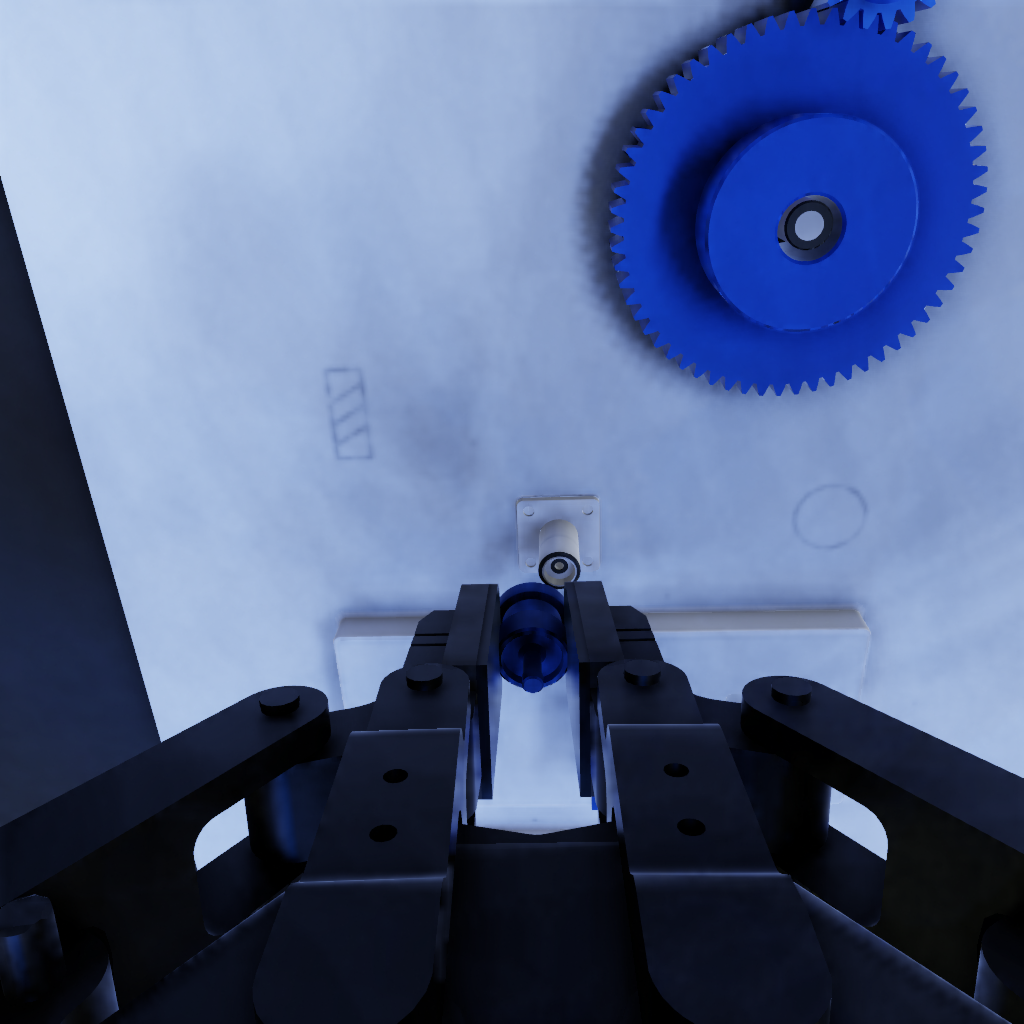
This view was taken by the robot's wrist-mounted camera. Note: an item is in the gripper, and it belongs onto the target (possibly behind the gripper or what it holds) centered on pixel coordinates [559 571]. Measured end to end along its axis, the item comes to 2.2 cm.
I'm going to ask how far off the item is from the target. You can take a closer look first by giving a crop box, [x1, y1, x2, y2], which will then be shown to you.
[440, 510, 680, 750]
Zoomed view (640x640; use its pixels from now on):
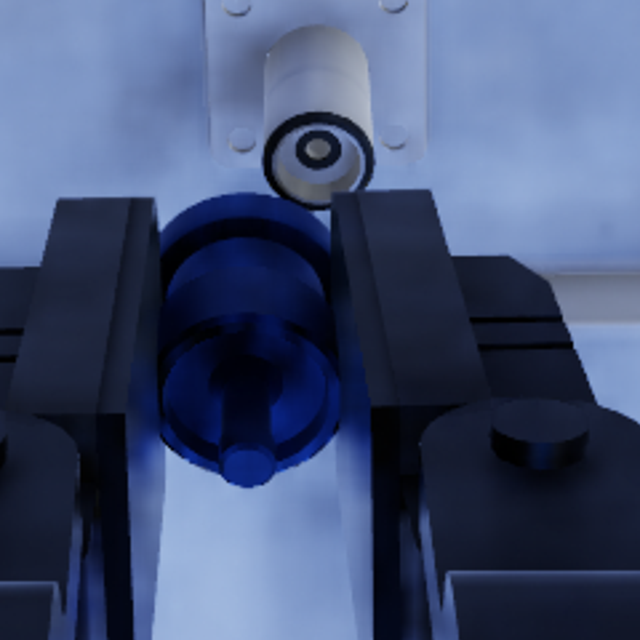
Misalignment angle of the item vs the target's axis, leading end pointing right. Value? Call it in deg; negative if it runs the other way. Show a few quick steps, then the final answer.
Leading end at [245, 274]
20 mm back along its center line: [246, 444]
If it were straight, that would be at [239, 439]
The difference has a component of 6.6 px right
At about 15.26 px/mm, that's 6.6 / 15.26 = 0.4 mm
Its back end leans asin(0.4 / 20) = 1° that way, so its leading end points left
Answer: -1
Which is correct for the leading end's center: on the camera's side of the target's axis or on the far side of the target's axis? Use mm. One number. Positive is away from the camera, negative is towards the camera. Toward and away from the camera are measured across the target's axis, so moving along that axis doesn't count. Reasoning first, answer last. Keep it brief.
Leading end at [245, 274], target at [318, 164]
Gap along the axis ≈ 5.5 mm
Pushed straight on, it lands at [246, 234]
Its miss has a component of 71.0 px away from the camera
Scale that way ≈ 11.52 px/mm
Offset = 71.0 / 11.52 = 6.2 mm
Answer: 6.2
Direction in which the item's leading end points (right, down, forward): [0.02, -0.45, 0.89]
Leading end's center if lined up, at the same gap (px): [319, 202]
